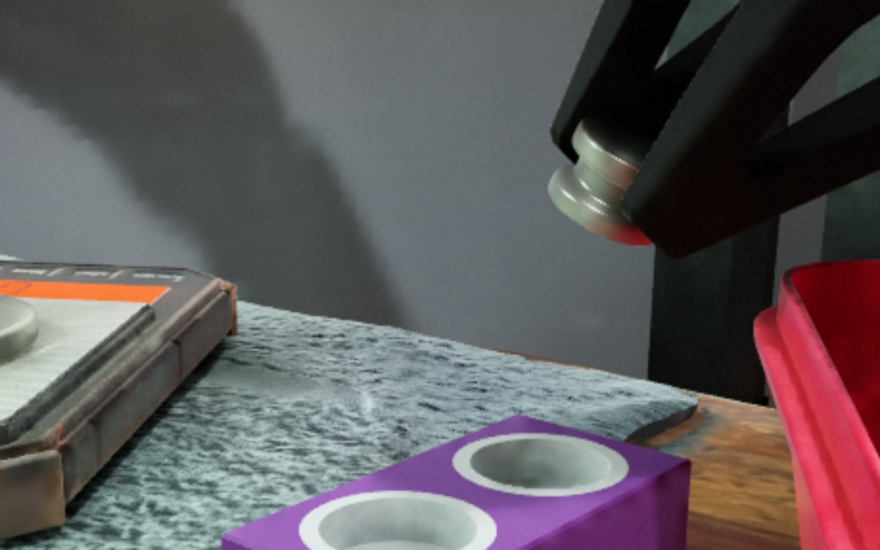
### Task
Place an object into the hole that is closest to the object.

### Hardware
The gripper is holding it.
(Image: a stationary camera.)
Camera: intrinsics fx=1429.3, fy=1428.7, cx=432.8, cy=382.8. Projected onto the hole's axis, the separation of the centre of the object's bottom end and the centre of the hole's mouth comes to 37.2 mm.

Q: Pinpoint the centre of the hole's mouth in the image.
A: (540, 462)
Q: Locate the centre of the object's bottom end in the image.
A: (601, 213)
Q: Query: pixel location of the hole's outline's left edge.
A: (469, 459)
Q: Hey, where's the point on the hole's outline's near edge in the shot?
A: (537, 489)
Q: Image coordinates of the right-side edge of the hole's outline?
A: (611, 466)
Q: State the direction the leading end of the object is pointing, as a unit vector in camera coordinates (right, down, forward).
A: [-0.39, 0.79, 0.48]
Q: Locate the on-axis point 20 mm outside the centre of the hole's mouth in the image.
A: (545, 332)
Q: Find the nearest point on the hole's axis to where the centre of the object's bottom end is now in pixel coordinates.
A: (549, 213)
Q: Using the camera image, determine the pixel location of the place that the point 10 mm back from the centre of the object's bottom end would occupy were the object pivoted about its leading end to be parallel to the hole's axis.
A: (605, 141)
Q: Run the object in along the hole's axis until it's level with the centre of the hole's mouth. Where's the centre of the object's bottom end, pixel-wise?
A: (589, 463)
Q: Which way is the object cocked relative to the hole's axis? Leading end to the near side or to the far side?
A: Far side
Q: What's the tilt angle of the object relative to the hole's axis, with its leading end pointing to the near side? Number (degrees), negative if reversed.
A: -11
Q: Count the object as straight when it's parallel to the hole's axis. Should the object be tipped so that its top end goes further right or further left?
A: left
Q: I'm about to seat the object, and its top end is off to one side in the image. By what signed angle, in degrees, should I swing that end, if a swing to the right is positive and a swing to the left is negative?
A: -23°
